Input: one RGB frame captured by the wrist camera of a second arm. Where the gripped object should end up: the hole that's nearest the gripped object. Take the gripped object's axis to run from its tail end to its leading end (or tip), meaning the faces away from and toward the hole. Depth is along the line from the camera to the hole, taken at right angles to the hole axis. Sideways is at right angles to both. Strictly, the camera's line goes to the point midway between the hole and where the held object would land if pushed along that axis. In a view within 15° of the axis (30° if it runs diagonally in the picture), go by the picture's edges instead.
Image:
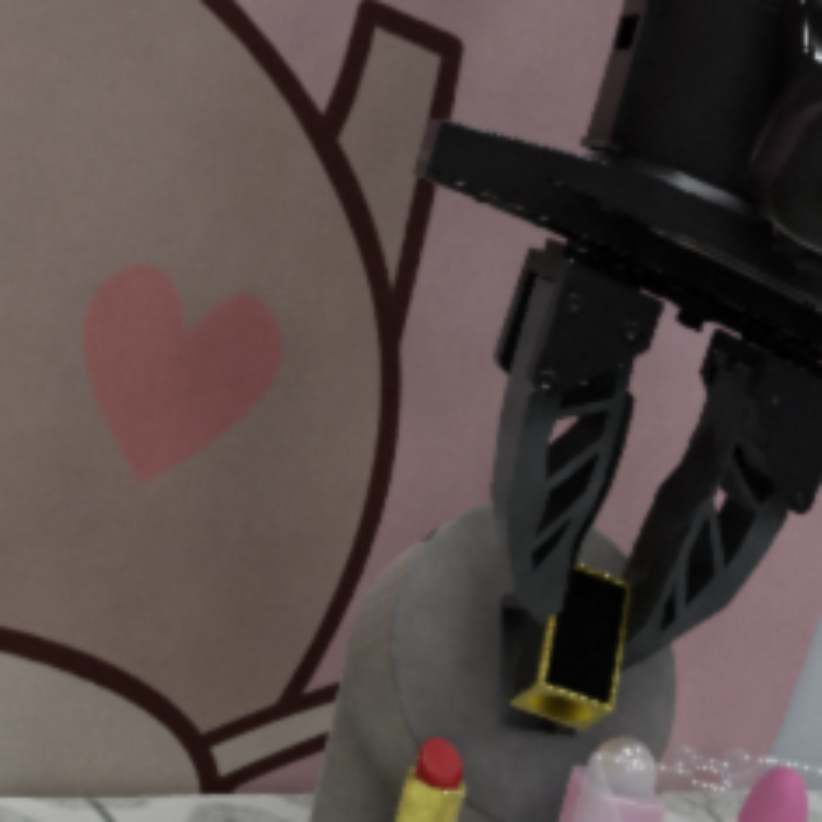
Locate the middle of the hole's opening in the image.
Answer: (539, 664)

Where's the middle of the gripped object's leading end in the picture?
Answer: (556, 655)

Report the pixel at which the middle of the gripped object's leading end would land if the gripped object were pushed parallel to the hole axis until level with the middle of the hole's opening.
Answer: (536, 663)

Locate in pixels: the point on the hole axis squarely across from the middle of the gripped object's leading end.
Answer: (558, 656)

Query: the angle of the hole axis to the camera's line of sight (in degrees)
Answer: 28 deg

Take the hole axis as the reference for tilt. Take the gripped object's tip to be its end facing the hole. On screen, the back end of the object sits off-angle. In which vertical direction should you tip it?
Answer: Down

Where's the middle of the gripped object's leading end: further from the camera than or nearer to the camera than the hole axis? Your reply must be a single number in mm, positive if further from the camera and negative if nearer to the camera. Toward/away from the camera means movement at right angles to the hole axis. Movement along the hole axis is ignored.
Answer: -0.6

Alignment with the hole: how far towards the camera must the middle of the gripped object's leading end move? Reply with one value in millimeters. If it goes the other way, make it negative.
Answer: -0.6

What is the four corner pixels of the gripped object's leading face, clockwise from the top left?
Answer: (529, 581), (601, 607), (581, 731), (508, 704)

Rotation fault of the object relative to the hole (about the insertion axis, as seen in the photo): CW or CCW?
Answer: CW

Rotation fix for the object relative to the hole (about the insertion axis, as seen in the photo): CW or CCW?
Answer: CCW

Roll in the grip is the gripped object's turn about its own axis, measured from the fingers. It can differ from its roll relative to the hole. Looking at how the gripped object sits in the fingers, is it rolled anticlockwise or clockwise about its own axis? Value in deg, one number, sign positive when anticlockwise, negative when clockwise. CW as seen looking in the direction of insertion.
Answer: 2

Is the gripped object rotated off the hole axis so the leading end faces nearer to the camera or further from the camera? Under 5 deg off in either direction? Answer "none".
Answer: none
